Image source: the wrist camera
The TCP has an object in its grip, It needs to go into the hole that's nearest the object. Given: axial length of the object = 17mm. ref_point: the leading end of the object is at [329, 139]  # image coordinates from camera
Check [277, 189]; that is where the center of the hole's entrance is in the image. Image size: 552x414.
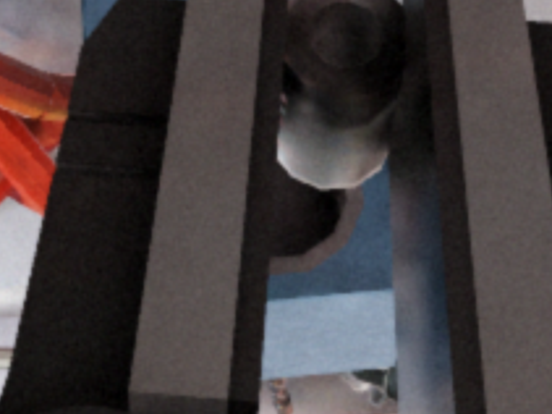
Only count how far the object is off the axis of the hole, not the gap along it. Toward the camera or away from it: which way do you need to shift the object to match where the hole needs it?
Away
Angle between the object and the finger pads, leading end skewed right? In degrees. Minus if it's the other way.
0
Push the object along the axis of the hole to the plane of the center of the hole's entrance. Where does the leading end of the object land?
[319, 240]
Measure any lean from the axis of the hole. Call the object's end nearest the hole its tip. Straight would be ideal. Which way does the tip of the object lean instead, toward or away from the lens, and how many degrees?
Toward the lens, 4°
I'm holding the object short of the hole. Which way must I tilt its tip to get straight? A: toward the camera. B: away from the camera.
B
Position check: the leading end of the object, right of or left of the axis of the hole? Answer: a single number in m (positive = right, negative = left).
+0.0045
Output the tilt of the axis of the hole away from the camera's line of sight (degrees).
21°
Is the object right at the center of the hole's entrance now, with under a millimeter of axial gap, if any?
no
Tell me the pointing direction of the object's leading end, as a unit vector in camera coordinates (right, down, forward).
[-0.02, 0.60, 0.80]
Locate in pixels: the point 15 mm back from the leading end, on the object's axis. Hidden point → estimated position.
[343, 49]
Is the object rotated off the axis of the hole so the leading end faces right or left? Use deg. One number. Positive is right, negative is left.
-2
